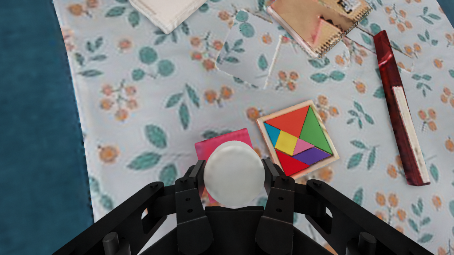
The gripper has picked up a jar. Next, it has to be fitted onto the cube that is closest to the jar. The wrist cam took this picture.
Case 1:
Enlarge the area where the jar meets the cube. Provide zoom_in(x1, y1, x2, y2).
zoom_in(160, 90, 310, 240)
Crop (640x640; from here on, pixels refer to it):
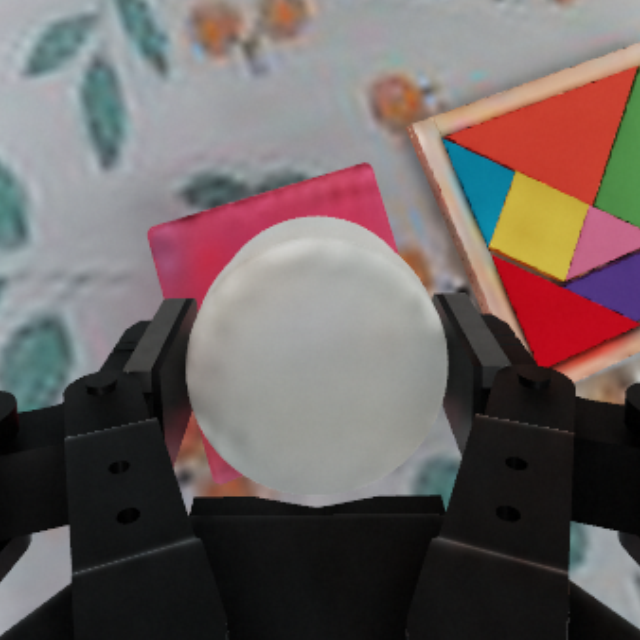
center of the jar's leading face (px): (314, 317)
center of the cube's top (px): (297, 313)
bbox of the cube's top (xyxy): [143, 160, 450, 487]
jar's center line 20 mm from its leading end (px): (313, 353)
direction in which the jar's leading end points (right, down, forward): [0.04, -0.16, 0.99]
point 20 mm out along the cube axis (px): (310, 316)
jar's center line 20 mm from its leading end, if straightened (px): (330, 320)
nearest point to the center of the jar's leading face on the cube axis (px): (312, 316)

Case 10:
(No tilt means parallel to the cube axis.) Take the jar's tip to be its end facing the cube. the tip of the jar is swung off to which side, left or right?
right

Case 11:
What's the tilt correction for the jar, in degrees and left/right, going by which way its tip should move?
10.0° left

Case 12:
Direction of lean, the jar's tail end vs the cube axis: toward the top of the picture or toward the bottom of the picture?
down

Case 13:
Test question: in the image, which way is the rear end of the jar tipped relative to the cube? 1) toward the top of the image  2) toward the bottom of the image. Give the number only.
2
